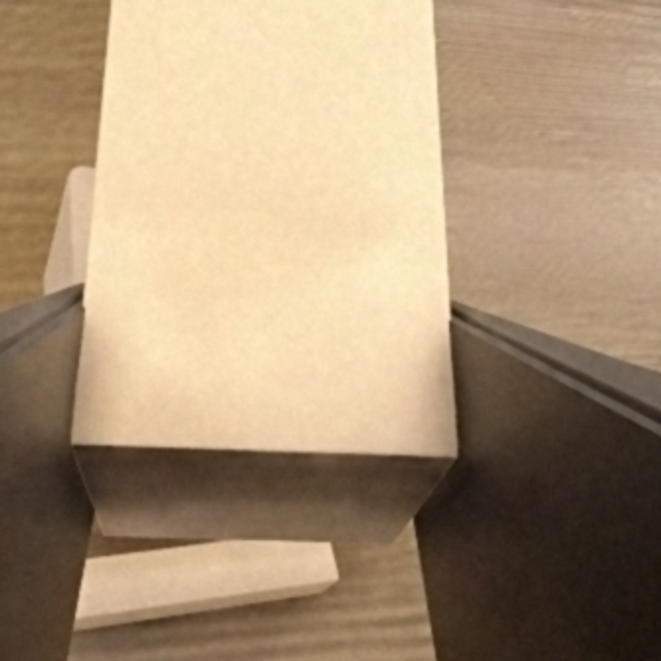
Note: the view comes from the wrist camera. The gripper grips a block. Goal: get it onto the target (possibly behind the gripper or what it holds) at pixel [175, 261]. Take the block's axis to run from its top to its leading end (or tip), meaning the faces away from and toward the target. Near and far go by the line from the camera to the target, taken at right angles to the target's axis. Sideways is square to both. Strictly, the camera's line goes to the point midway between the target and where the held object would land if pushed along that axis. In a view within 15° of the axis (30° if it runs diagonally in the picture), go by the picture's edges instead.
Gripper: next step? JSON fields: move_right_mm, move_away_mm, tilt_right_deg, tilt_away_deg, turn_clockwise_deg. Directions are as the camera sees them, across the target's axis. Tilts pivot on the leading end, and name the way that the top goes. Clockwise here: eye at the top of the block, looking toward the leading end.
{"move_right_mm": -9.0, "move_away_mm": 13.4, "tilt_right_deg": 12, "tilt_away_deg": 9, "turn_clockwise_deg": -7}

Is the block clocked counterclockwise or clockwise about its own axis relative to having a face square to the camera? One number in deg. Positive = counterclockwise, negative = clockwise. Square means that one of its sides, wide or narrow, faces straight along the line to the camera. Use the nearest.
4
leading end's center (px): (255,266)
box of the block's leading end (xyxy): [102, 36, 393, 545]
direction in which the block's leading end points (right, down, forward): [-0.07, 0.39, 0.92]
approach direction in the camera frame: [-0.31, 0.43, 0.85]
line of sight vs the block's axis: 28 degrees
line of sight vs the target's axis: 34 degrees
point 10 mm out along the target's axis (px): (193,222)
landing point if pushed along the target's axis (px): (197,367)
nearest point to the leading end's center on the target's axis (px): (226,146)
